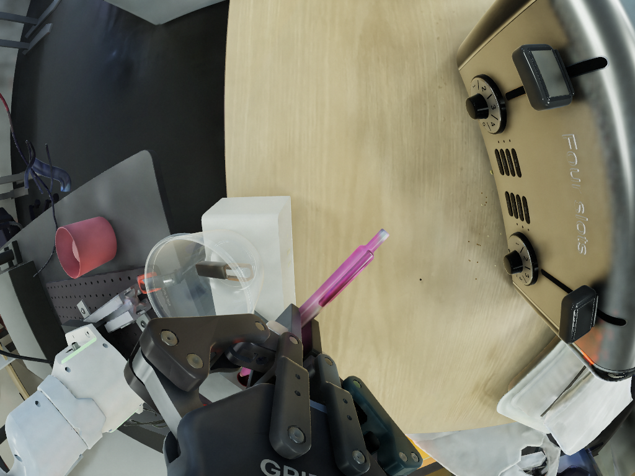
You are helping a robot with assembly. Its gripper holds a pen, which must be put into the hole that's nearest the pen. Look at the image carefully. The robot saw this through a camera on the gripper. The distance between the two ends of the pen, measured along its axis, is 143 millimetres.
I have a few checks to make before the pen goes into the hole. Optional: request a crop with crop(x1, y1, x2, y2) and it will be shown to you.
crop(190, 330, 290, 430)
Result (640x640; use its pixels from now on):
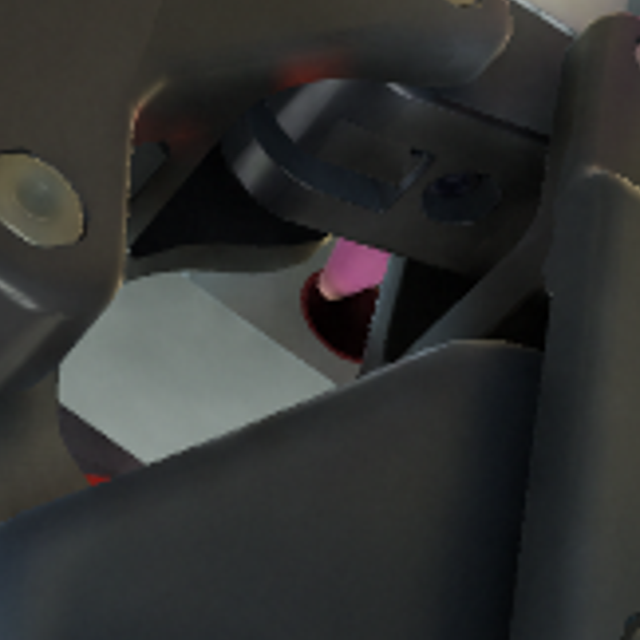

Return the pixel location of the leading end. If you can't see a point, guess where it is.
[327, 290]

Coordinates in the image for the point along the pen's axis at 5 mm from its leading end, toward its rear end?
[349, 270]

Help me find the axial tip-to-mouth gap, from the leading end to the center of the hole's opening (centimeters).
0.3 cm

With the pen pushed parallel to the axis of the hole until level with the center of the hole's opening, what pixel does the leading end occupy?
[312, 302]

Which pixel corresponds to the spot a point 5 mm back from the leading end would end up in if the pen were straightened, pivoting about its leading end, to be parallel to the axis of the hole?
[348, 273]

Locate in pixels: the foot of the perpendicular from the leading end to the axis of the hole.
[365, 304]

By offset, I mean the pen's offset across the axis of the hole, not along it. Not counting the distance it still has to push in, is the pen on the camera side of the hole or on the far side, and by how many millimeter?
On the camera side, 3 mm.

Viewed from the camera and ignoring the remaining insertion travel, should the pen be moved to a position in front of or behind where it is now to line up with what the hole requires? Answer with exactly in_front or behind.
behind

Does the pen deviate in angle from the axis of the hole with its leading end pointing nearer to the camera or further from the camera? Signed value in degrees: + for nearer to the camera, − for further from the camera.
5

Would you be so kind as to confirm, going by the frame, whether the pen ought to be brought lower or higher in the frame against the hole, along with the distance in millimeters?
Lower, 4 mm

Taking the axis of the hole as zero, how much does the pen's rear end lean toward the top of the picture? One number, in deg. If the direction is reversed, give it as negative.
2
